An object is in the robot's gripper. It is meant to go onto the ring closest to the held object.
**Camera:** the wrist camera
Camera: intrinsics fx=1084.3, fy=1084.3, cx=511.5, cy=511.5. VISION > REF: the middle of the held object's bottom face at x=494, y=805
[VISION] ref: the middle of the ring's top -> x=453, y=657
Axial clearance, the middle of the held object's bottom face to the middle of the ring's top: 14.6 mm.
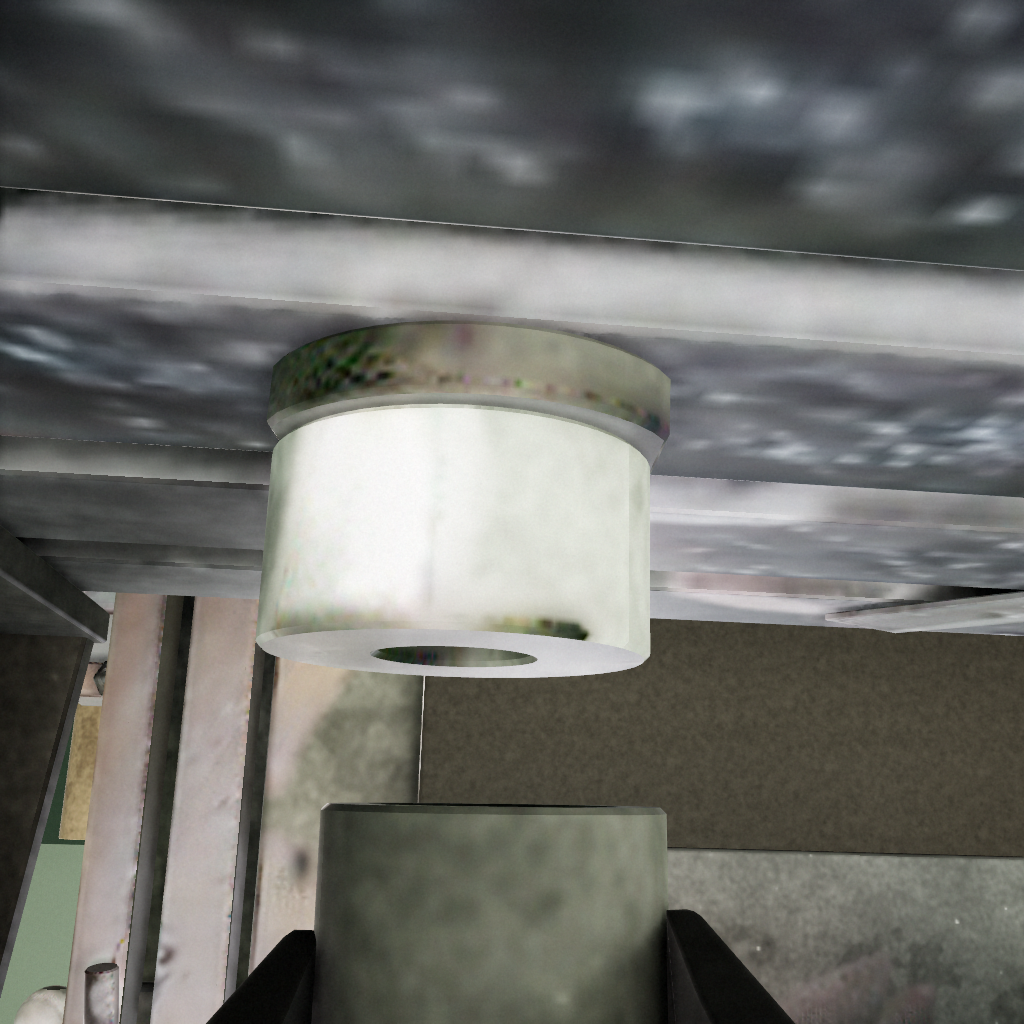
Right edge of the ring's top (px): x=649, y=664
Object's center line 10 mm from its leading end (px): x=492, y=911
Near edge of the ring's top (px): x=450, y=629
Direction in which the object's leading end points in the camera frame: [0.01, -0.97, 0.25]
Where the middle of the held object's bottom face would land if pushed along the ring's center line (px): x=499, y=658
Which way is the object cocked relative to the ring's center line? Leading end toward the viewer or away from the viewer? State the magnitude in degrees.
0.0 degrees
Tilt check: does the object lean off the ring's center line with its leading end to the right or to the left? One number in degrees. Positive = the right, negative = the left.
-1.0
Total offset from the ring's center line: 4.7 mm
